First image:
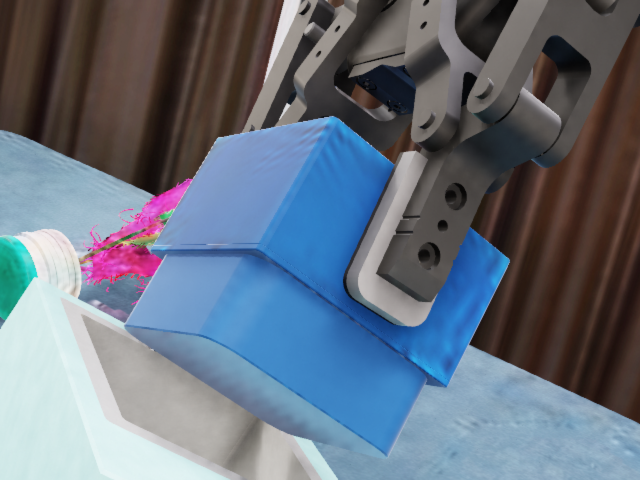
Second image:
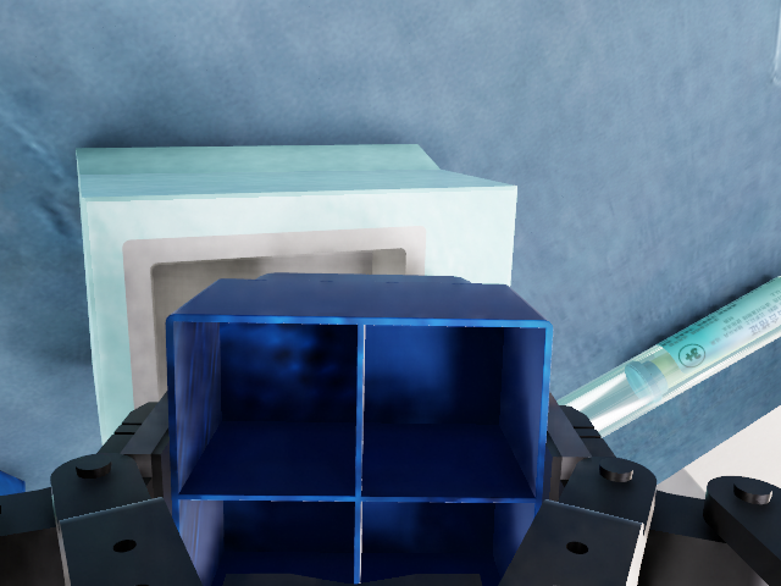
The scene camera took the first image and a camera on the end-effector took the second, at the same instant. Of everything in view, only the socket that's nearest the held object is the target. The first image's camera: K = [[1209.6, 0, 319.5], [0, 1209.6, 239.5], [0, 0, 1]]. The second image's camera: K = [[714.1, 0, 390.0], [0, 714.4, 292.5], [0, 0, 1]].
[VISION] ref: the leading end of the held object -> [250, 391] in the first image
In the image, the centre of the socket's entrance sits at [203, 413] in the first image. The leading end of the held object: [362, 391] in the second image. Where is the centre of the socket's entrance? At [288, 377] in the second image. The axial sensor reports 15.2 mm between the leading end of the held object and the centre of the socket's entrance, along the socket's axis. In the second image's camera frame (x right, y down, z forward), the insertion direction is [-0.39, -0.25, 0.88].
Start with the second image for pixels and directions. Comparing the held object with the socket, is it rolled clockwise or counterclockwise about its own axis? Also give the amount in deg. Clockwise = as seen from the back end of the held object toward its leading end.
Clockwise, 1 deg

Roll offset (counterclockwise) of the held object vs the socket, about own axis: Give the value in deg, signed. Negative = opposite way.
-1

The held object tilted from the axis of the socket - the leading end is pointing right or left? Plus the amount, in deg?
Right, 22 deg

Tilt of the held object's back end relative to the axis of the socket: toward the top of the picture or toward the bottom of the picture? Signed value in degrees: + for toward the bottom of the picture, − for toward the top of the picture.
-6

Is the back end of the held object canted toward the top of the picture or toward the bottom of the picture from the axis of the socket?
Up

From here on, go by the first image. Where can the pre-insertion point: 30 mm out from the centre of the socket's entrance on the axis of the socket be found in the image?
[266, 320]

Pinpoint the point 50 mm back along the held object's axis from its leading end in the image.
[341, 226]

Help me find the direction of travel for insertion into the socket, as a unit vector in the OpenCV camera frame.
[-0.56, 0.82, 0.09]

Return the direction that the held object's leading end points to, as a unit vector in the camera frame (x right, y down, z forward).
[-0.46, 0.84, -0.29]

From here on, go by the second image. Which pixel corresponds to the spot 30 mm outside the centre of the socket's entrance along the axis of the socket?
[324, 424]

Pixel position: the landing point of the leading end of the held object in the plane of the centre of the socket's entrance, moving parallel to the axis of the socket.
[342, 370]

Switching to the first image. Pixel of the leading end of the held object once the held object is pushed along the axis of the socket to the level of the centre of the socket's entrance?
[217, 439]

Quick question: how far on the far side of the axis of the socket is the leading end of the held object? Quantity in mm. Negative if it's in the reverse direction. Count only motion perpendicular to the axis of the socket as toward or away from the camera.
-13.4

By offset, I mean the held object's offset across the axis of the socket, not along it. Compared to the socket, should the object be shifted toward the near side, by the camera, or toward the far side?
Toward the far side, 13.4 mm.
